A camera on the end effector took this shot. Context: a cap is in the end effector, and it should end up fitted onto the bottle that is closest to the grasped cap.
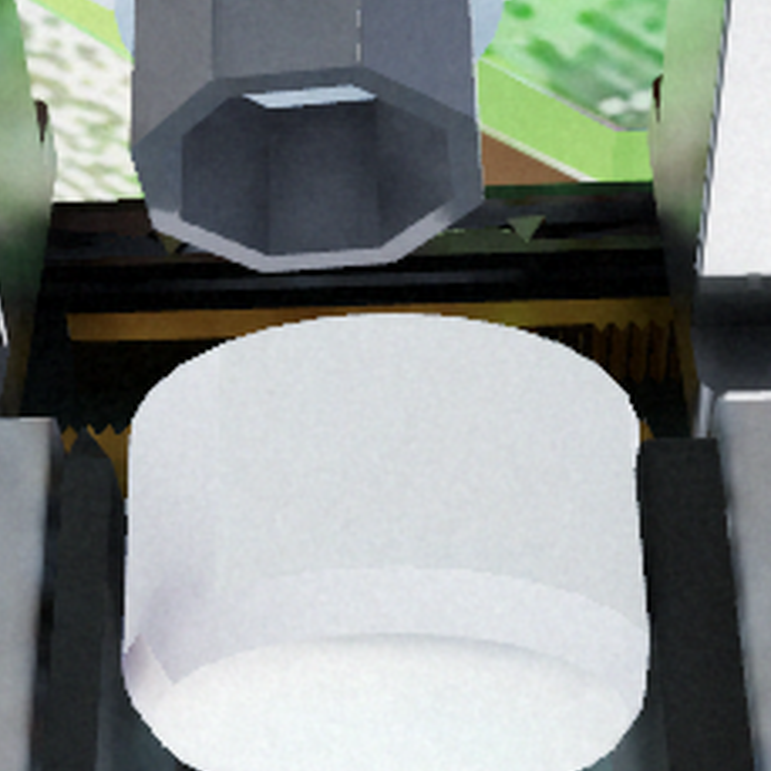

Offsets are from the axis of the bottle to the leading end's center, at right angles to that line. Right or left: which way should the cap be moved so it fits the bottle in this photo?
left
